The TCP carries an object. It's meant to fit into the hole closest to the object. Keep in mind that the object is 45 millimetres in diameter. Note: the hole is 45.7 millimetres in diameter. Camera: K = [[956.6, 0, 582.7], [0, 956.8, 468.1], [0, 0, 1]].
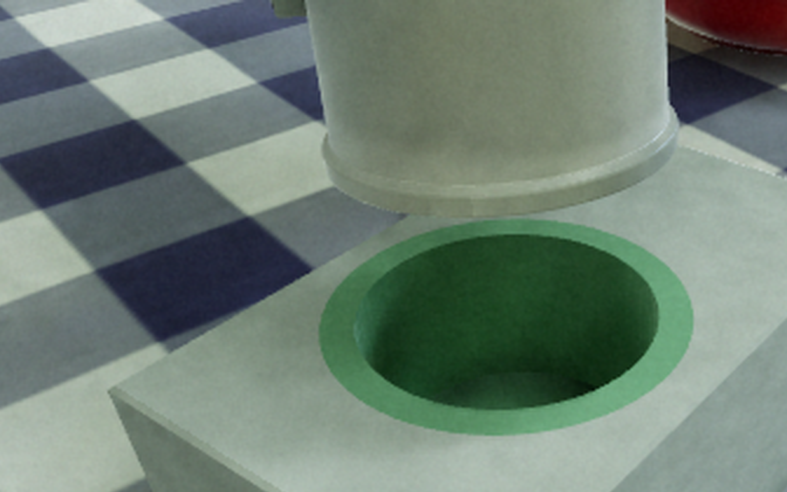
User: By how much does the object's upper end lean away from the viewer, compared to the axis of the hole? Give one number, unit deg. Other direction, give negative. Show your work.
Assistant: If it were straight, the object would be seen about 65° from end-on
It's seen about 70° from end-on
Its upper end leans 70 - 65 = 5° away from the viewer, so its bottom points toward the viewer
Answer: 5
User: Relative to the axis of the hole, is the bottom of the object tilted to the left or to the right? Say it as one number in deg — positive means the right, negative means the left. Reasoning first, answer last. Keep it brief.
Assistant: Bottom at (502, 145)
10 mm back along its center line: (494, 64)
If it were straight, that would be at (497, 67)
The difference has a component of 2.9 px to the left
At about 8.23 px/mm, that's 2.9 / 8.23 = 0.4 mm
Its upper end leans asin(0.4 / 10) = 2° that way, so its bottom points to the right
Answer: 2
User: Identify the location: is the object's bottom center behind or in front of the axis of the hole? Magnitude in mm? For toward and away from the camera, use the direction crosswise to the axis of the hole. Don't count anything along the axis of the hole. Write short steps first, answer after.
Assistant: Bottom at (502, 145), hole at (507, 312)
Gap along the axis ≈ 27.7 mm
Pushed straight in, it lands at (514, 323)
Its miss has a component of 12.3 px toward the viewer
Scale that way ≈ 3.85 px/mm
Offset = 12.3 / 3.85 = 3.2 mm
Answer: In front, 3.2 mm
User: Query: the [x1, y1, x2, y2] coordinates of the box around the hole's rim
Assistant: [354, 234, 658, 409]
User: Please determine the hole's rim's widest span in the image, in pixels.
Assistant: 304 px
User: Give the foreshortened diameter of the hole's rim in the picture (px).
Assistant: 175 px
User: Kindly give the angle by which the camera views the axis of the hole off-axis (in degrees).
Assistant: 56 degrees
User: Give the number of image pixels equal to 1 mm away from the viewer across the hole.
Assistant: 3.8
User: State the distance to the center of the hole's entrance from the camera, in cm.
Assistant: 14.7 cm
